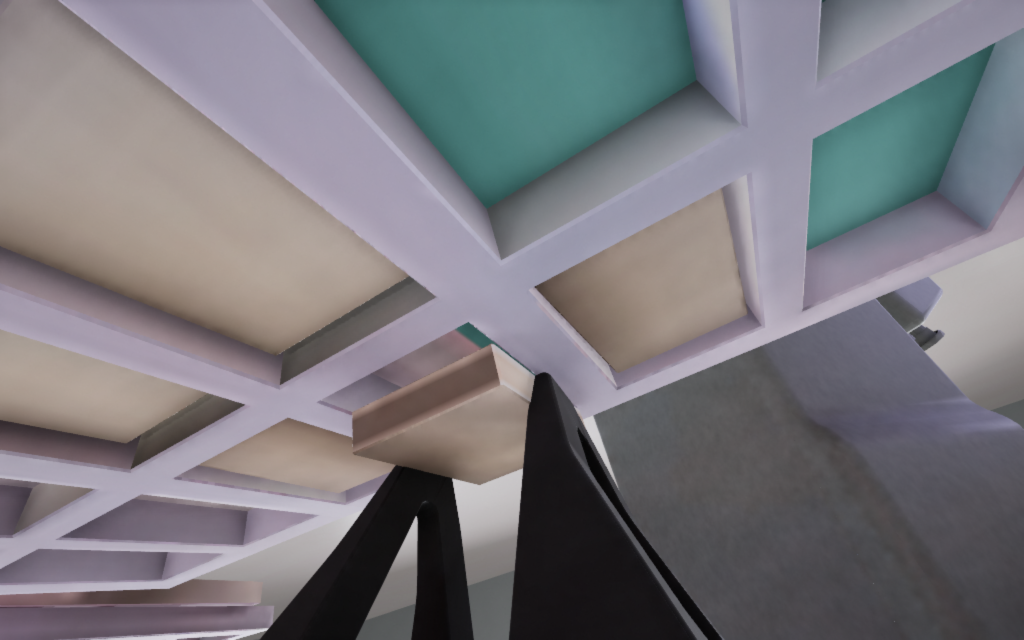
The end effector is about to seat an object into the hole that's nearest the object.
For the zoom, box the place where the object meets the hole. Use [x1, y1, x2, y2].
[220, 140, 720, 640]
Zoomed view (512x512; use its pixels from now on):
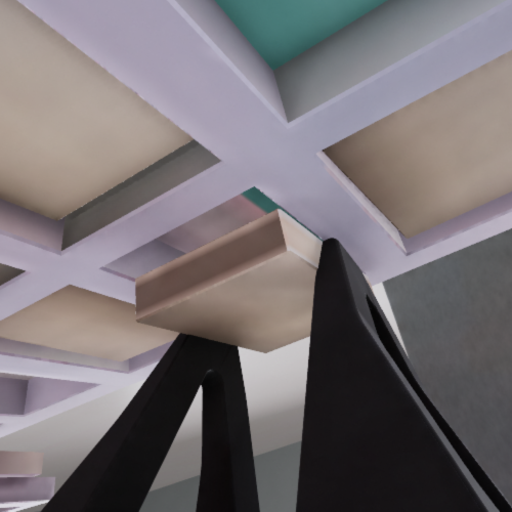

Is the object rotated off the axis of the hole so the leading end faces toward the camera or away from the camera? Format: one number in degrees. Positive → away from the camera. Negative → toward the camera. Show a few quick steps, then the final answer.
If it were straight, the object would be seen about 65° from end-on
It's seen about 66° from end-on
Its rear end leans 66 - 65 = 1° away from the camera, so its leading end points toward the camera
So: -1

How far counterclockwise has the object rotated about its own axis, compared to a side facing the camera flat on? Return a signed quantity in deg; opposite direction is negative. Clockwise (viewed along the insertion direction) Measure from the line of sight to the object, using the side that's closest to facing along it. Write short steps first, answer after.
Across its leading end, its midline runs from (207,303) to (332,248)
Square to the camera, that would run from (193,293) to (338,261)
So it's rolled about 27° counterclockwise
So: 27

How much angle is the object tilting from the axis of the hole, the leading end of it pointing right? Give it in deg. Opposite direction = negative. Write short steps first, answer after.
Leading end at (267,277)
10 mm back along its center line: (274,315)
If it were straight, that would be at (274,314)
The difference has a component of 0.4 px right
At about 4.19 px/mm, that's 0.4 / 4.19 = 0.1 mm
Its rear end leans asin(0.1 / 10) = 1° that way, so its leading end points left
So: -1

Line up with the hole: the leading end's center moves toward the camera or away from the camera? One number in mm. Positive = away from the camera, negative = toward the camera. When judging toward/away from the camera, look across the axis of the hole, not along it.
-2.1

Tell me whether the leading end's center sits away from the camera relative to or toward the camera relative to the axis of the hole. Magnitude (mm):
2.1 mm away

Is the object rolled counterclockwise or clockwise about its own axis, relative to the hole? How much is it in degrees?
1° clockwise

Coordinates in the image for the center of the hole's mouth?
(251,270)

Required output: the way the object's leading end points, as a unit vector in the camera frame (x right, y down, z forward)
[-0.22, -0.80, 0.56]

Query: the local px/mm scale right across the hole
4.0

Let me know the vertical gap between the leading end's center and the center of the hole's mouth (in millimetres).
1.6

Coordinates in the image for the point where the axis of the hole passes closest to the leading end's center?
(252,276)

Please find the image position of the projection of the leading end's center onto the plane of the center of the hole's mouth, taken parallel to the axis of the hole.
(266,271)
